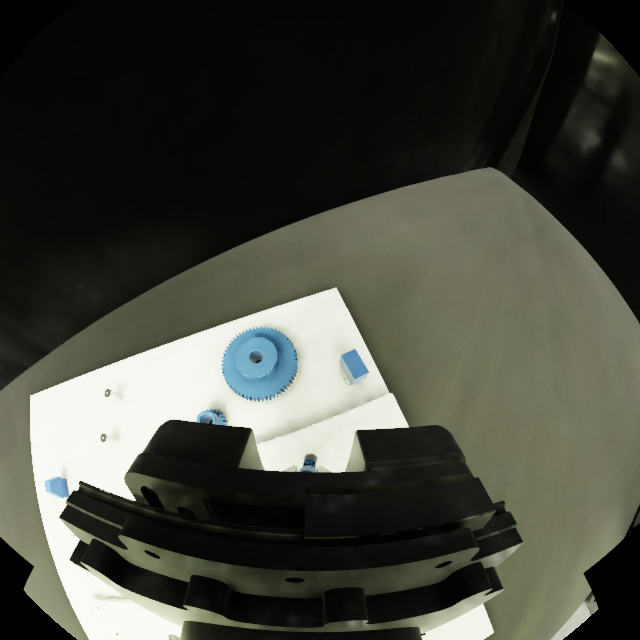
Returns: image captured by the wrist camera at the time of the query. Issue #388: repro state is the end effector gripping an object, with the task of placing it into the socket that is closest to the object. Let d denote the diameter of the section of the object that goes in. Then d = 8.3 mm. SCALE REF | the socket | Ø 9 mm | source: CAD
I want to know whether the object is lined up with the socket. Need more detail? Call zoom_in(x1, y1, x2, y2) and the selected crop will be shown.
zoom_in(270, 410, 370, 510)
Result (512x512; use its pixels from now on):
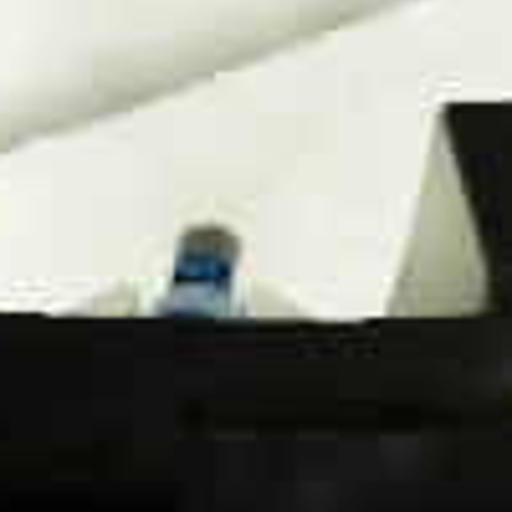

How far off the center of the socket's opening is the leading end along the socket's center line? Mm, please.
Hard to tell from nearly end-on: about 0 to 20 mm. A look from the side would help.

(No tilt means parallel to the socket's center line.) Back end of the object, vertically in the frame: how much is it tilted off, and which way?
19°, down

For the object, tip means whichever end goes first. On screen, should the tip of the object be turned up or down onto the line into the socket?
down

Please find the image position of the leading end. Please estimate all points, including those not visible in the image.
(202, 277)

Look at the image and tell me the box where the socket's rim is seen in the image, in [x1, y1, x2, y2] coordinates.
[174, 220, 240, 283]

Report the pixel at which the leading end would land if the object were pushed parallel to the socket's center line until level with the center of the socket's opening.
(203, 276)

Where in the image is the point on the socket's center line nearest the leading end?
(206, 251)

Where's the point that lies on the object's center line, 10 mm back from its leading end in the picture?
(198, 304)

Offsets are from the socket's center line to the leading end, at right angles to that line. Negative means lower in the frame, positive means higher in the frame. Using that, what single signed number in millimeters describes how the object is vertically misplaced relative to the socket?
-3.5 mm

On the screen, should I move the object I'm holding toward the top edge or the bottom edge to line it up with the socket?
top

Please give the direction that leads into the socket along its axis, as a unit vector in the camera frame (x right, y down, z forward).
[-0.02, 0.49, 0.87]

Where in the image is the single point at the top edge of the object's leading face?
(202, 248)

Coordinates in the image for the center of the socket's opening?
(207, 251)
